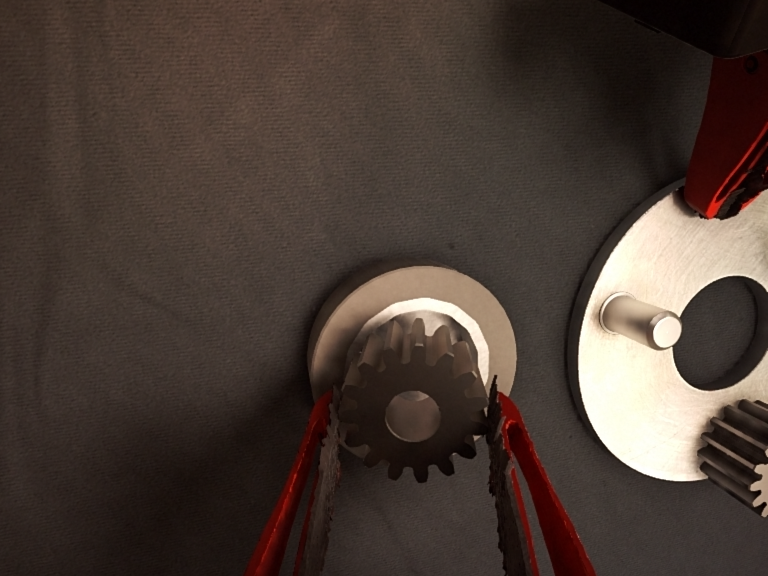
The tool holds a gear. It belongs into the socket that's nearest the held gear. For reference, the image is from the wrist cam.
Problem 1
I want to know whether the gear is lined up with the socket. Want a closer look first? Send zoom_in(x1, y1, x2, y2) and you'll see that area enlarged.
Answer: zoom_in(250, 280, 480, 510)
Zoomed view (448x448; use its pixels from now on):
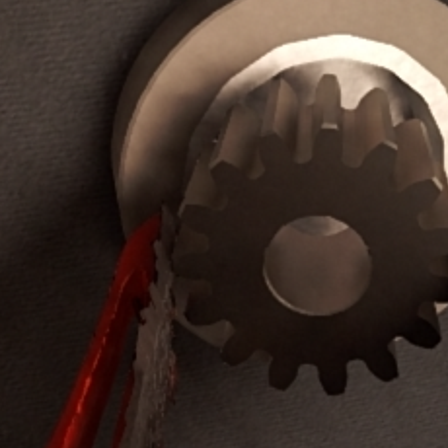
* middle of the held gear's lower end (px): (319,193)
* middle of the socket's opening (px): (328,178)
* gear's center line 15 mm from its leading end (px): (318,233)
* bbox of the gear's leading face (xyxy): [194, 74, 445, 308]
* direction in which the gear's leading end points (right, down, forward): [0.07, -0.22, 0.97]
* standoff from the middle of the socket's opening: 7 mm
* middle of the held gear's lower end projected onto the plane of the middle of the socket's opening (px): (309,178)
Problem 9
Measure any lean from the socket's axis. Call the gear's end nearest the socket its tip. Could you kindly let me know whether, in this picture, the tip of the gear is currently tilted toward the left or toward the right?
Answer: The tip is tilted toward the right.
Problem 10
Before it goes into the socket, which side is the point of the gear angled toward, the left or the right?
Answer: It's angled toward the right.
